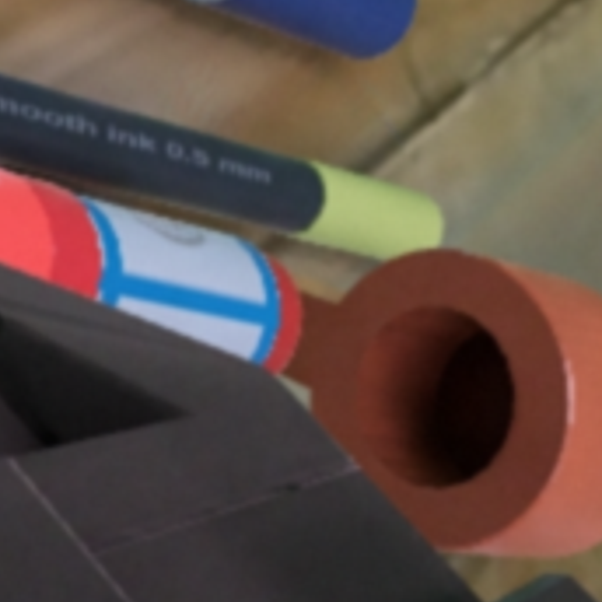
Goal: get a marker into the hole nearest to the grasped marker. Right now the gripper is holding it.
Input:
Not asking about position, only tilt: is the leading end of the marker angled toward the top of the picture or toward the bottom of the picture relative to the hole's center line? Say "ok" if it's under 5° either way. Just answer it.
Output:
ok

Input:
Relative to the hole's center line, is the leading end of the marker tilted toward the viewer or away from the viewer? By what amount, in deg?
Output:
0.3° toward

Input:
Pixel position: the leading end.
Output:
(249, 320)

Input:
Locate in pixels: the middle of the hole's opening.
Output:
(432, 395)

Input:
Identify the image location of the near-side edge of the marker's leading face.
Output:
(307, 329)

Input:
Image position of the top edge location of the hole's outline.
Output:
(444, 305)

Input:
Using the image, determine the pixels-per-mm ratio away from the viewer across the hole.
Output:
7.9

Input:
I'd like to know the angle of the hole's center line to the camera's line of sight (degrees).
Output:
31.1

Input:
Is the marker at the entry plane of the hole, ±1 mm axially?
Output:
No

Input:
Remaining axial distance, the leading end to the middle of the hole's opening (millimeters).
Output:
36.0 mm

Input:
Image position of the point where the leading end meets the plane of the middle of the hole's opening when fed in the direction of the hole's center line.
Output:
(438, 356)

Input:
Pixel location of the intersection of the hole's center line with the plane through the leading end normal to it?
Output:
(242, 364)

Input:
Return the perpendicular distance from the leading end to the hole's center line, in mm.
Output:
4.5
